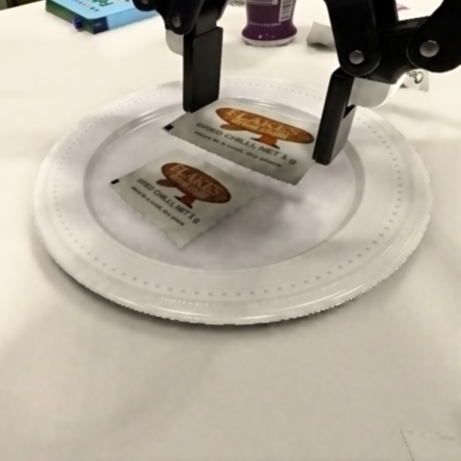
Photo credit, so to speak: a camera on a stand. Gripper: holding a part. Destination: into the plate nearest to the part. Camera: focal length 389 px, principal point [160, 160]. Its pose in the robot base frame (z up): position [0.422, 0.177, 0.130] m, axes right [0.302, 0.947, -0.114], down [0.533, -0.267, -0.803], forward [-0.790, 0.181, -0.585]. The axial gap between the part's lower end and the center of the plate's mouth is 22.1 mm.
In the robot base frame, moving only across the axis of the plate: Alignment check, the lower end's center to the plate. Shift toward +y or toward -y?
-y
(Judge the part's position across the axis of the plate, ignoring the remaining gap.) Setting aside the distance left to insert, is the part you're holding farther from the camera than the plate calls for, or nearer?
Nearer
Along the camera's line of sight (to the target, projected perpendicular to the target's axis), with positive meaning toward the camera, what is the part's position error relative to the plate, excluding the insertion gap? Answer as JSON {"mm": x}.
{"mm": 18.4}
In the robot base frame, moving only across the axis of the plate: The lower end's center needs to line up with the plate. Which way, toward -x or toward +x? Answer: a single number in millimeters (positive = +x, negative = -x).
-23.7
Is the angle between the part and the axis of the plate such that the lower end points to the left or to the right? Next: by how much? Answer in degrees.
5 degrees left
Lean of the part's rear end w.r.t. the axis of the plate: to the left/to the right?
Right
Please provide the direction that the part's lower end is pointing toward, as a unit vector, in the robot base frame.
[-0.01, -0.09, -1.00]
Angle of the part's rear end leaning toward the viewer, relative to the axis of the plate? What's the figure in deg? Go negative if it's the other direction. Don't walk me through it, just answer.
-2
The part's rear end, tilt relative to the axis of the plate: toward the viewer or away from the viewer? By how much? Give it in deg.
2 degrees away
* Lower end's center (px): [250, 134]
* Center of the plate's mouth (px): [215, 151]
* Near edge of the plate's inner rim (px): [208, 302]
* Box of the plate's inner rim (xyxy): [45, 78, 411, 302]
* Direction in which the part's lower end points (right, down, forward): [0.03, 0.82, 0.57]
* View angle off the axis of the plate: 55 degrees
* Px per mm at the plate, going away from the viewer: 1.1
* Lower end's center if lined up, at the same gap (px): [214, 114]
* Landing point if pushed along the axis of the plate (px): [249, 173]
